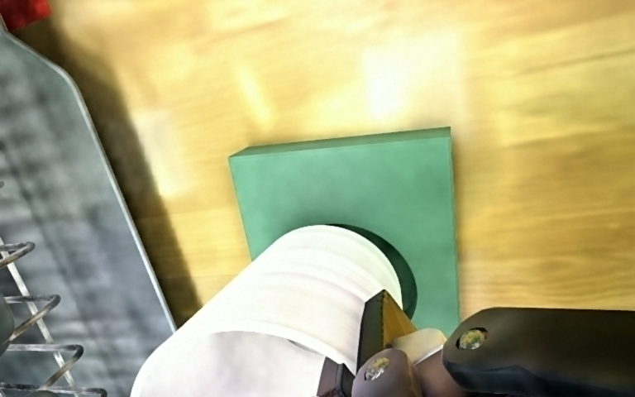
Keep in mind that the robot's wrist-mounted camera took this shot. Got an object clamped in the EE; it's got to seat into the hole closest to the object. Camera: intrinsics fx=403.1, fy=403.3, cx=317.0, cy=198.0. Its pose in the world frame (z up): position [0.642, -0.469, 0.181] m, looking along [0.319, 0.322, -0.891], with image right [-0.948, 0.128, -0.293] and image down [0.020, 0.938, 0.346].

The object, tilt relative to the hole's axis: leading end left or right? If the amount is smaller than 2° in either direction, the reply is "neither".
Left
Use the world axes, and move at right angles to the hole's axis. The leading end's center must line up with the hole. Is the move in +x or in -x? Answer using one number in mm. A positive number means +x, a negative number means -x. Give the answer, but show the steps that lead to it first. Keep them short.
Move right ≈ 6.3 mm, along [-0.89, 0.46, 0.00]
Move away from the camera ≈ 5.0 mm, along [0.46, 0.89, 0.00]
x: 6.3 × -0.89 + 5.0 × 0.46 = -3.3 mm
Final answer: -3.3
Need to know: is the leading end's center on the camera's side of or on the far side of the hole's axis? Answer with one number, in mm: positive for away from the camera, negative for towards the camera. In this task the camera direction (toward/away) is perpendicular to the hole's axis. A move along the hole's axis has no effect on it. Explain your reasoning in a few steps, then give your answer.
Leading end at [326, 293], hole at [343, 288]
Gap along the axis ≈ 15.7 mm
Pushed straight in, it lands at [335, 275]
Its miss has a component of 8.8 px towards the camera
Scale that way ≈ 1.75 px/mm
Offset = 8.8 / 1.75 = 5.0 mm
Final answer: -5.0
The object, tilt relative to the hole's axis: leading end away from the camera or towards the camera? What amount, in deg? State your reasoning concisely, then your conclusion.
Leading end at [326, 293]
50 mm back along its center line: [297, 368]
If it were straight, that would be at [284, 378]
The difference has a component of 14.3 px towards the camera
At about 2.22 px/mm, that's 14.3 / 2.22 = 6.4 mm
Its tail end leans asin(6.4 / 50) = 7° that way, so its leading end points away from the camera
Final answer: 7° away
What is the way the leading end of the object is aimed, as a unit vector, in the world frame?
[0.10, 0.09, -0.99]
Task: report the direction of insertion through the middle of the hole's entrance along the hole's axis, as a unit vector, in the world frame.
[0.00, 0.00, -1.00]
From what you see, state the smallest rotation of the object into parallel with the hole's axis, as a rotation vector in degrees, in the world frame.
[-5, 6, 0]
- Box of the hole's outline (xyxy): [277, 223, 417, 347]
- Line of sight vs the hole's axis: 36°
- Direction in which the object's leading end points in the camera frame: [0.21, -0.25, 0.95]
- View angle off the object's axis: 30°
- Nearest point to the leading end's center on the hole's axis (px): [335, 308]
